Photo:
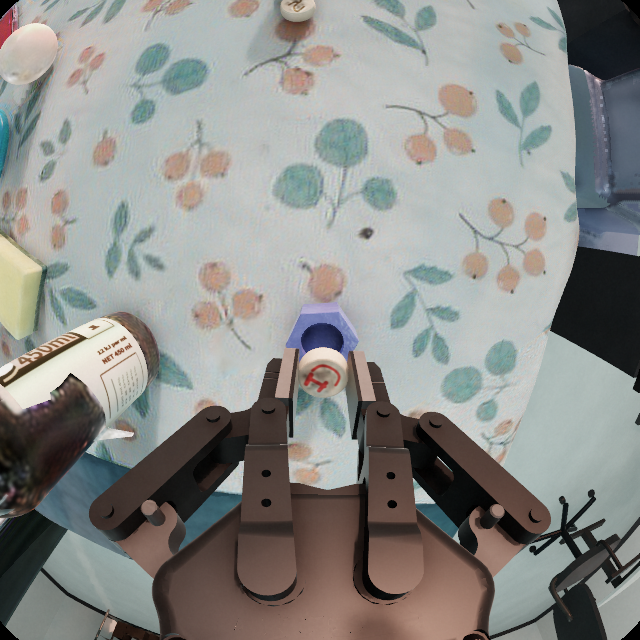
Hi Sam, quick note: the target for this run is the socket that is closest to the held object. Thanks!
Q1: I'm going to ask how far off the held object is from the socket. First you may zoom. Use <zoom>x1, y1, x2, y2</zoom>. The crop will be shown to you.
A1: <zoom>270, 270, 390, 390</zoom>
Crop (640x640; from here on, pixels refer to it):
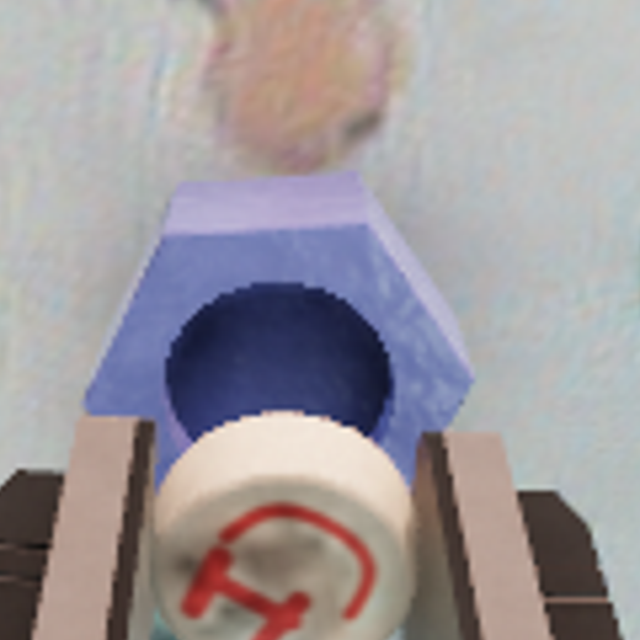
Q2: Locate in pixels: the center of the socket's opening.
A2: [278, 393]
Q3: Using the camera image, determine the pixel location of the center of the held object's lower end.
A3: [283, 518]
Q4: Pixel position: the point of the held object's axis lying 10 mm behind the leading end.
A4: [283, 583]
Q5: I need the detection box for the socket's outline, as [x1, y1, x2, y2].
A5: [162, 282, 394, 499]
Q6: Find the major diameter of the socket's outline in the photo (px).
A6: 233 px
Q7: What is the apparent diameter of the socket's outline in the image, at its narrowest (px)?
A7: 216 px
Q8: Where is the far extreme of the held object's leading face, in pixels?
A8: [282, 619]
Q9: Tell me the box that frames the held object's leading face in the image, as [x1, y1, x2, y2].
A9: [156, 407, 412, 619]
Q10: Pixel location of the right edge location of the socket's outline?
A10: [394, 394]
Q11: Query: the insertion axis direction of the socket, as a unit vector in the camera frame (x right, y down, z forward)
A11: [0.01, -0.28, 0.96]
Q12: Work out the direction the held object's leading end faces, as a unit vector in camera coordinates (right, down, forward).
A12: [0.01, -0.43, 0.90]
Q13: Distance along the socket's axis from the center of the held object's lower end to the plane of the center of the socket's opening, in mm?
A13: 31.8 mm
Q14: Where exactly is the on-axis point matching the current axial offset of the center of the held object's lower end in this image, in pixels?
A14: [276, 516]
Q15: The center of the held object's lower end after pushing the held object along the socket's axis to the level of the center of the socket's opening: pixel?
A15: [283, 395]
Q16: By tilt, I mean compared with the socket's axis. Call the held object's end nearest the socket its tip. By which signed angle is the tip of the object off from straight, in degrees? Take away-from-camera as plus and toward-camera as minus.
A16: -9°
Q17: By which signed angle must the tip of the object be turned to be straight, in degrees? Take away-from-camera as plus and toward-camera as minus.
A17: +9°
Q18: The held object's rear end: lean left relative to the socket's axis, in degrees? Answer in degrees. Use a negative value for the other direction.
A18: 0
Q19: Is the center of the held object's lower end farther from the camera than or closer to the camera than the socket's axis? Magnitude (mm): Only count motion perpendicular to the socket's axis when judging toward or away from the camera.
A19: farther, 0.2 mm
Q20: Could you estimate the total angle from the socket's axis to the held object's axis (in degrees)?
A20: 9 degrees
